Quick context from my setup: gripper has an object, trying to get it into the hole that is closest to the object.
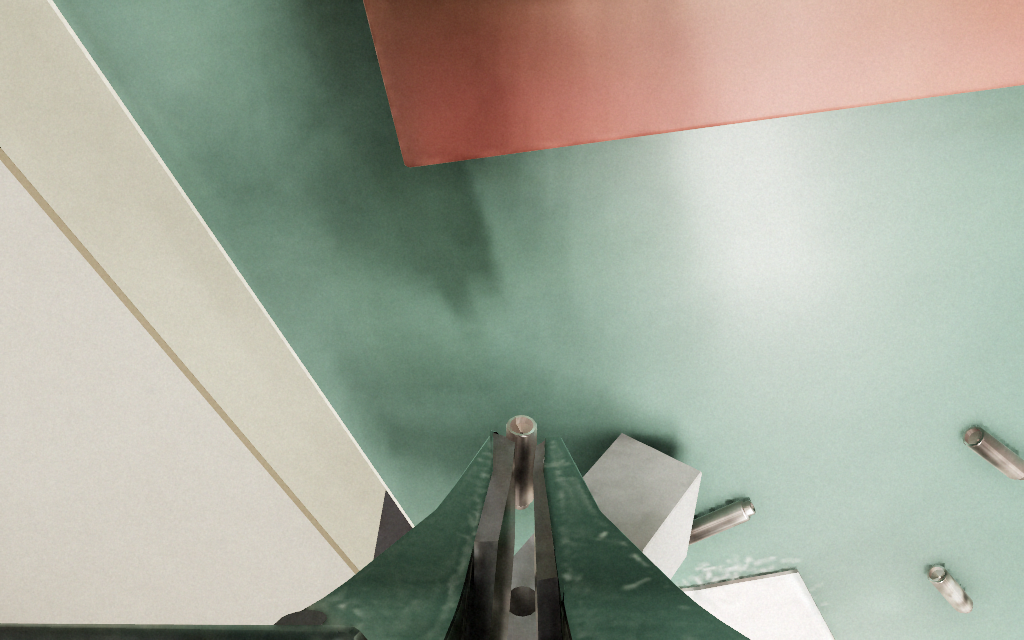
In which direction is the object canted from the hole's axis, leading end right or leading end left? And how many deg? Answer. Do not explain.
Left, 1 deg

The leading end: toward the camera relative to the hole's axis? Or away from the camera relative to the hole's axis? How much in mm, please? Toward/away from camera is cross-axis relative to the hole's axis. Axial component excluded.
Away, 9.0 mm

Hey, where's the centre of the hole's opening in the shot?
(522, 601)

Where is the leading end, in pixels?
(520, 503)

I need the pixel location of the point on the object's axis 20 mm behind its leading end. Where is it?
(521, 429)

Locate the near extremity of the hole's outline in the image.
(522, 616)

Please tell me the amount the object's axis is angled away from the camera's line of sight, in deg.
40 deg

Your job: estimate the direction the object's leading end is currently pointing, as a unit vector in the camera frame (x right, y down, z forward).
[-0.01, 0.79, 0.61]

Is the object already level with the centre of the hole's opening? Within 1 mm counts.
No

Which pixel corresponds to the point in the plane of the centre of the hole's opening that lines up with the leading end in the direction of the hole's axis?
(521, 562)

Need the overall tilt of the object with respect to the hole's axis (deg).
1 deg
